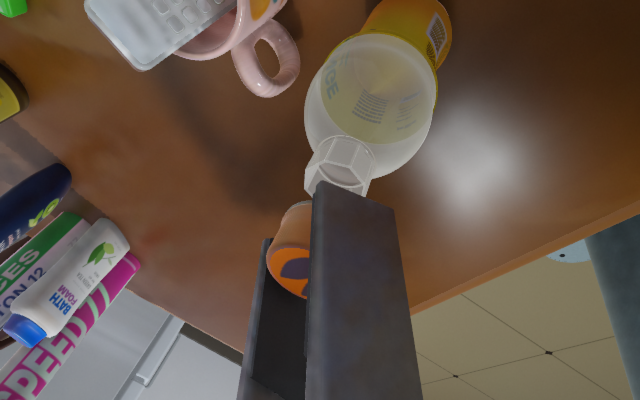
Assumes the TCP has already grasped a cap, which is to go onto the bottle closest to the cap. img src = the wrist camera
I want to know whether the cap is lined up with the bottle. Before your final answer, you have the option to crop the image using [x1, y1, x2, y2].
[260, 100, 460, 300]
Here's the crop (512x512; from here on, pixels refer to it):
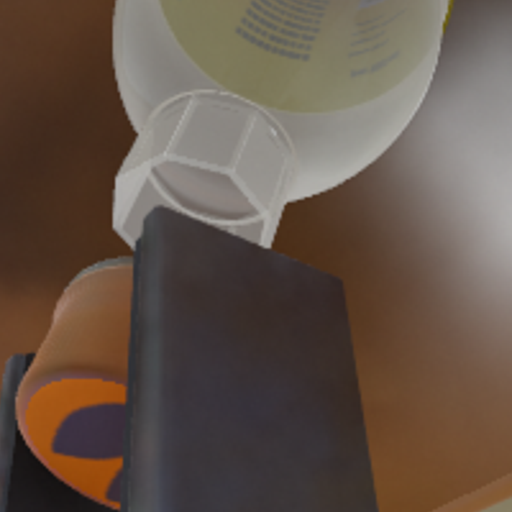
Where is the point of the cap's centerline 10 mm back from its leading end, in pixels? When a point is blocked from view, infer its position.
[145, 394]
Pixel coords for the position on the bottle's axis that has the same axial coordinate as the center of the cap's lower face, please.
[145, 331]
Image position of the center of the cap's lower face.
[168, 344]
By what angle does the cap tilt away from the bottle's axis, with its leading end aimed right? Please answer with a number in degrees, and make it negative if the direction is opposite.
2.6
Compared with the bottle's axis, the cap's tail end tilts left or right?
Left
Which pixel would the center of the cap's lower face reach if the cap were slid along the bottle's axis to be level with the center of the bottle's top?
[210, 235]
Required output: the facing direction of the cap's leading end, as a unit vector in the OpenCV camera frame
[0.33, -0.64, 0.70]
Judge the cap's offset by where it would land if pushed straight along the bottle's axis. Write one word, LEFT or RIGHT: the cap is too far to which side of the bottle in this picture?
RIGHT
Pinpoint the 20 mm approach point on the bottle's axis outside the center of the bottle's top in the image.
[155, 308]
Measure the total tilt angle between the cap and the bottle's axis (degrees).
2.6
